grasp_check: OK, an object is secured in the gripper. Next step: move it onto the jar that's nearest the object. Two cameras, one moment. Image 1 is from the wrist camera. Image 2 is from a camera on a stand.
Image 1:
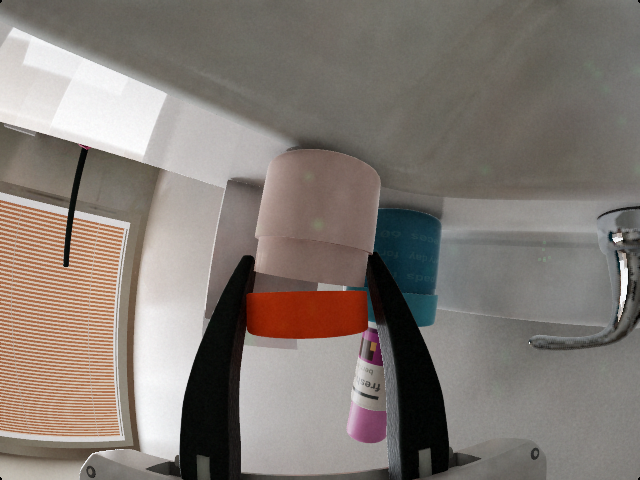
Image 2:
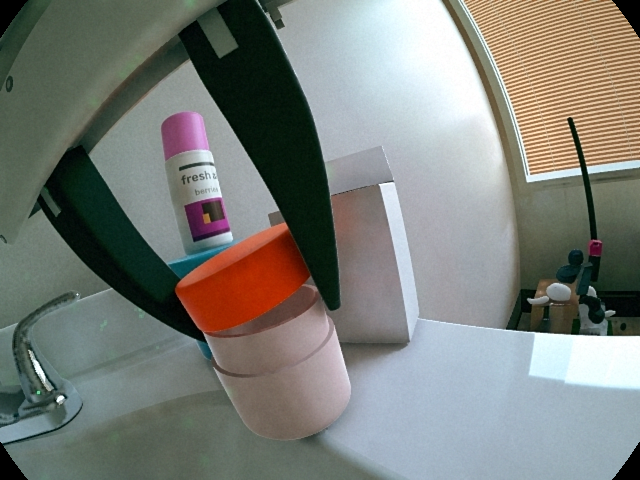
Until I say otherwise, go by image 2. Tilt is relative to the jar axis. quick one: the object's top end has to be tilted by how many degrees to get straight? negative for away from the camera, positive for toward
-2°
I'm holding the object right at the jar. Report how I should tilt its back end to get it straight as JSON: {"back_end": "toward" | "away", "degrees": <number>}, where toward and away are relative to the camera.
{"back_end": "away", "degrees": 2}
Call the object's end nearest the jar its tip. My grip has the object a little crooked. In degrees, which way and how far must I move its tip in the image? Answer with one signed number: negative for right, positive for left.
12°
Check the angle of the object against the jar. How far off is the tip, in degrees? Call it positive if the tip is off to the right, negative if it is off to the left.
+12°
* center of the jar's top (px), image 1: (308, 279)
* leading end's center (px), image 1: (306, 294)
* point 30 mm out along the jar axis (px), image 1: (299, 342)
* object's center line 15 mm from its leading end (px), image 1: (307, 326)
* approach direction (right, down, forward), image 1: [0.15, -0.98, 0.11]
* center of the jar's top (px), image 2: (259, 306)
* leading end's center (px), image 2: (255, 290)
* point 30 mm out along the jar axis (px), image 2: (237, 235)
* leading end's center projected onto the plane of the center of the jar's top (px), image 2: (260, 305)
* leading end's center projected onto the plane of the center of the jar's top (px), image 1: (308, 279)
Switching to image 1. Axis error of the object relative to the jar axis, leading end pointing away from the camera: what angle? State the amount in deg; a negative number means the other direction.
7
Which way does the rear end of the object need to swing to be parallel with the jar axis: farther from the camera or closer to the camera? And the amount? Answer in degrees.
farther, 7°
